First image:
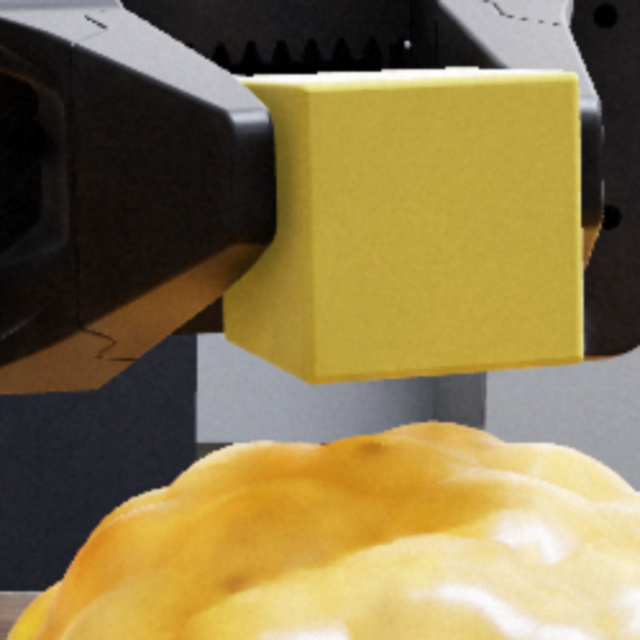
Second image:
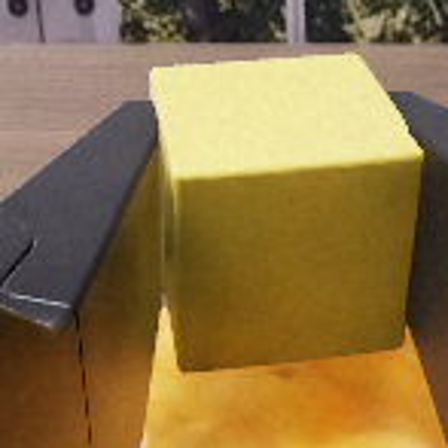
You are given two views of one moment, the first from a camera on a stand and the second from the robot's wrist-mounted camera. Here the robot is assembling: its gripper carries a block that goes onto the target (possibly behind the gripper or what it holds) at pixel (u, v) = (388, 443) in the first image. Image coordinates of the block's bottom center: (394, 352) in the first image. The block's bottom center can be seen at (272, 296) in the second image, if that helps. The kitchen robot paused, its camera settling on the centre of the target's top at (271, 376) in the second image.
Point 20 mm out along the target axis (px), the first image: (392, 228)
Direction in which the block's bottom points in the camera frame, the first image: [0.03, 1.00, 0.06]
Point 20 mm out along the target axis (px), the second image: (271, 225)
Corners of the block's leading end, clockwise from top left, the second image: (157, 246), (348, 228), (405, 351), (178, 377)
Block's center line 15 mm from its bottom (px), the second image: (276, 185)
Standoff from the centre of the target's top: 9 mm
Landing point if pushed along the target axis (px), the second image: (272, 363)
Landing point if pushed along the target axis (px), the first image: (392, 454)

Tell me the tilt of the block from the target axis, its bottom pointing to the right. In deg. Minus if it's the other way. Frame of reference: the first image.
3

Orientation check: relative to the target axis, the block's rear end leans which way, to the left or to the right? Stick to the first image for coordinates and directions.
Left

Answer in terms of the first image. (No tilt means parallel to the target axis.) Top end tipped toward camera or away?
away

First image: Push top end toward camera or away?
toward

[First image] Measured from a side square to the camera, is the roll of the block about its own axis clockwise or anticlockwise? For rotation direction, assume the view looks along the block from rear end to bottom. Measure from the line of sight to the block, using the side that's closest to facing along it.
Anticlockwise

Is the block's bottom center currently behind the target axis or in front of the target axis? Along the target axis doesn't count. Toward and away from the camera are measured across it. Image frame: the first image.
In front

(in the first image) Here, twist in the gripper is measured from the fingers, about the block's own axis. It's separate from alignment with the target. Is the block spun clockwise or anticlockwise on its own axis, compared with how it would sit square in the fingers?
Anticlockwise
